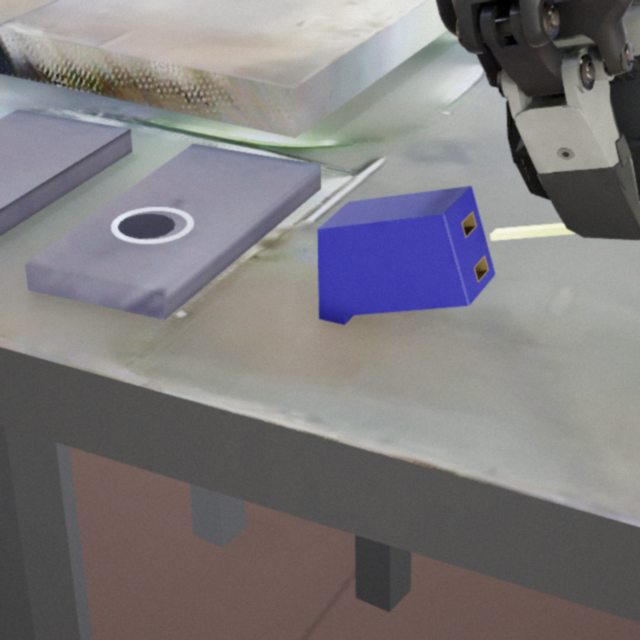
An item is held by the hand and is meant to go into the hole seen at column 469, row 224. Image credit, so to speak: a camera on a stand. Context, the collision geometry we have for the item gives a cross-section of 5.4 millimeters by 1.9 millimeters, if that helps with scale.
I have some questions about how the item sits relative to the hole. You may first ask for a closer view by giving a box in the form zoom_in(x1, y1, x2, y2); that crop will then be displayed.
zoom_in(420, 170, 570, 320)
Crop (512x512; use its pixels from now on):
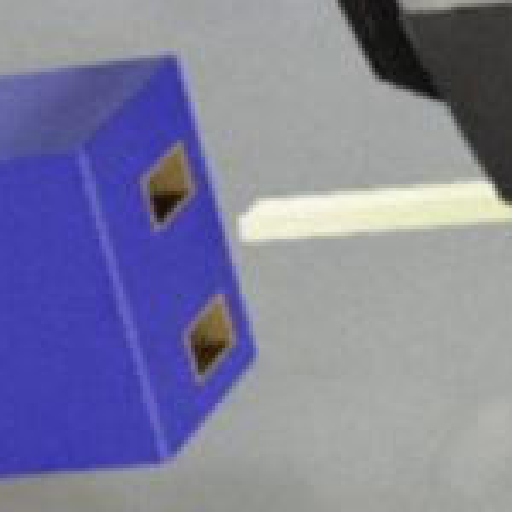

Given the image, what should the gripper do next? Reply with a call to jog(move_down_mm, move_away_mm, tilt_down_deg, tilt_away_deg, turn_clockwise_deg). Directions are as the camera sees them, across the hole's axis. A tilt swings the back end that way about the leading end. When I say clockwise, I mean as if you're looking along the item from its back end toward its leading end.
jog(-3.6, -10.3, -1, -1, -5)

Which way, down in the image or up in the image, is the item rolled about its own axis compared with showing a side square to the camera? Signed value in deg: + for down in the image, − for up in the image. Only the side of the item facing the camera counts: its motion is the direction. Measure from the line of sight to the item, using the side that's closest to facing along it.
16

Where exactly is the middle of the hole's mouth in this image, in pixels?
(168, 186)

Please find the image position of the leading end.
(252, 220)

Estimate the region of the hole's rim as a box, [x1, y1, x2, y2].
[144, 145, 191, 227]

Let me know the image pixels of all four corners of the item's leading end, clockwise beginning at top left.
(238, 219), (261, 200), (266, 221), (242, 241)

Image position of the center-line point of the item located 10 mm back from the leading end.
(363, 211)

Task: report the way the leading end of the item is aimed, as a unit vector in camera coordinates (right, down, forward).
[-0.86, 0.05, 0.51]

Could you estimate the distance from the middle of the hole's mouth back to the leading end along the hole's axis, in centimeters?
0.2

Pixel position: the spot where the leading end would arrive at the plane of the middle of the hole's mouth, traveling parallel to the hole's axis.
(225, 223)

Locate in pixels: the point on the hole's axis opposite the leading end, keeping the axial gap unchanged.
(195, 182)

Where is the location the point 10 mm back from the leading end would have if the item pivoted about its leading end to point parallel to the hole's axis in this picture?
(362, 208)
